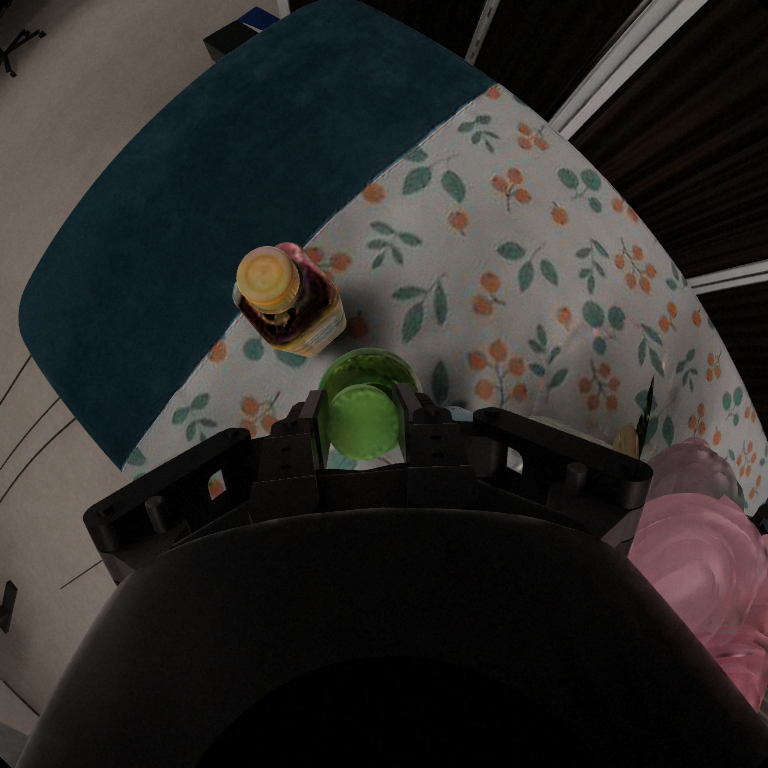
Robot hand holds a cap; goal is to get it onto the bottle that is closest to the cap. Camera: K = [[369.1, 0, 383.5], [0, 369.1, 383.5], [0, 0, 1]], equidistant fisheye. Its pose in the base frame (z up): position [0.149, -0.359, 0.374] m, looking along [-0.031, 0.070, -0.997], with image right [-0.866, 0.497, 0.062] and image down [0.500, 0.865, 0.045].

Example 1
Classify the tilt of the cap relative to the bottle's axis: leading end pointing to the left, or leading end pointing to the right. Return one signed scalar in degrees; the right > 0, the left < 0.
-2
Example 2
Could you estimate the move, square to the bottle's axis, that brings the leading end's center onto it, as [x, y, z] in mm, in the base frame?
[-5.3, 1.3, 0.0]
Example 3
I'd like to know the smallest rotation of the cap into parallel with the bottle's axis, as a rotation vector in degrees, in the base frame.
[2, 1, 0]
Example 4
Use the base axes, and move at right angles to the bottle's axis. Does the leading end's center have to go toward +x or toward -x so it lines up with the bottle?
-x
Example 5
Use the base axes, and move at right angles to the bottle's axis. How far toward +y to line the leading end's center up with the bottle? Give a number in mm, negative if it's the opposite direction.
1
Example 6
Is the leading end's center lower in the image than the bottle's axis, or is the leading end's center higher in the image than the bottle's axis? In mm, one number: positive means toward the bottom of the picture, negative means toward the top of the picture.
1
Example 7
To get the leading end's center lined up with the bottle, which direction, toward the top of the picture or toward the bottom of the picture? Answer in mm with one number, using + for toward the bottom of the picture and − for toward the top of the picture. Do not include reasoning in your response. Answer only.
-1
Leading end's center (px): (361, 418)
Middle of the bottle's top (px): (373, 412)
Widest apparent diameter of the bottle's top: 58 px
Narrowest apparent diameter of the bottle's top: 57 px
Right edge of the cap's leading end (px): (395, 417)
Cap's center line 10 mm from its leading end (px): (362, 421)
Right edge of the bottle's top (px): (402, 412)
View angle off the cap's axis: 9°
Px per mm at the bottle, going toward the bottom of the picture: 2.2
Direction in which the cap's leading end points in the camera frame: [-0.09, -0.06, 0.99]
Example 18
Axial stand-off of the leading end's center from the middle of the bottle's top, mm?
Can't tell exactly from nearly end-on: about 0 to 11 mm. A look from the side would help.
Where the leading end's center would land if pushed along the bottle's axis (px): (361, 415)
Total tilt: 2°
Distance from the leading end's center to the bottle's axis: 6 mm
